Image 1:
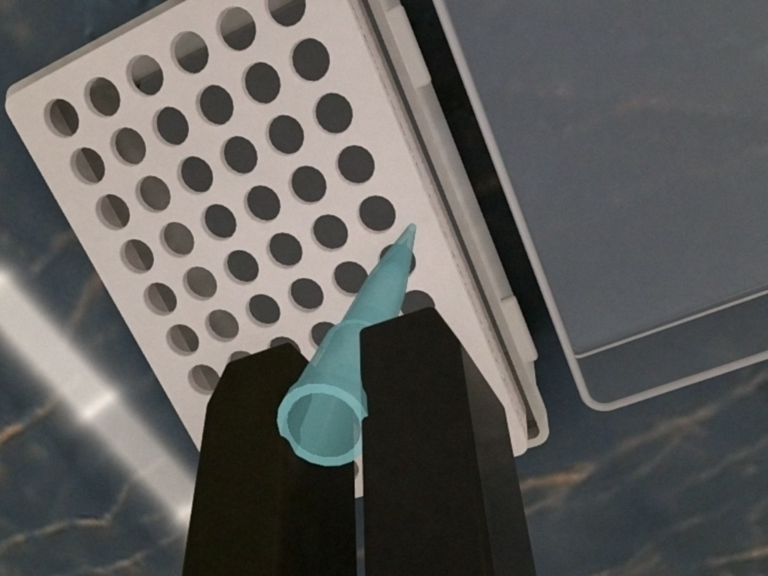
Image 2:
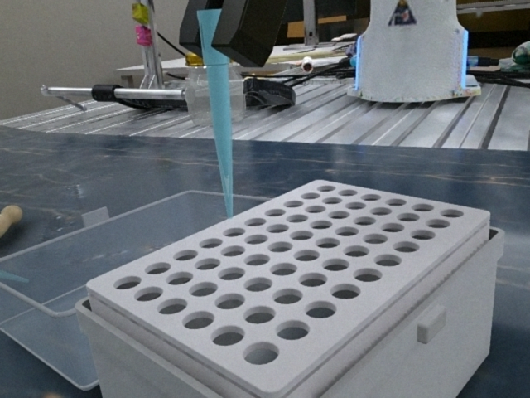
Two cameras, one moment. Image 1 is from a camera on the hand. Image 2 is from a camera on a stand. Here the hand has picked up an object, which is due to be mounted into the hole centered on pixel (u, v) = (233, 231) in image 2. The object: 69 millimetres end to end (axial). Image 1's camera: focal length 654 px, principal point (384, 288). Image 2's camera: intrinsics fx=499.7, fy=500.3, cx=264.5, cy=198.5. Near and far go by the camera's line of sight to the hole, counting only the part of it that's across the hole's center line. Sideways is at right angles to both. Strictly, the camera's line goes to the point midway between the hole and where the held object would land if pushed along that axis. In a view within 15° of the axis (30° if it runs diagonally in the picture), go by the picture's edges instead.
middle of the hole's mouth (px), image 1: (376, 214)
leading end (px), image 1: (412, 227)
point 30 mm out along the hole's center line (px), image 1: (342, 260)
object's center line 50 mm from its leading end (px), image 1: (361, 338)
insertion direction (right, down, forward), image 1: [0.16, -0.34, 0.93]
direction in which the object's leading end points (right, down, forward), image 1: [0.17, -0.36, 0.92]
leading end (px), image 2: (230, 218)
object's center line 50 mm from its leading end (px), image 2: (217, 73)
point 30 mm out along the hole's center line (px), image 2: (224, 146)
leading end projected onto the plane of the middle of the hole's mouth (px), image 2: (230, 223)
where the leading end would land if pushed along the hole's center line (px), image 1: (413, 224)
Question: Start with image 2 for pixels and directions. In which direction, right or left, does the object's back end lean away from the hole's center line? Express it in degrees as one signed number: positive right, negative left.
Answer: 1
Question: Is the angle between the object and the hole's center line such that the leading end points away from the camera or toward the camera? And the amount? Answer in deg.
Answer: 0 deg
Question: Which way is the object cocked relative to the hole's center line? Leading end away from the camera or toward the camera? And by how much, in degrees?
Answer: 0 deg
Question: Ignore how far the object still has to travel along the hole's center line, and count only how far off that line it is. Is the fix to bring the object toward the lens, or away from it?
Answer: Toward the lens, 7.6 mm.
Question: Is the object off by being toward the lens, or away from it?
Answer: Away from the lens, 7.6 mm.
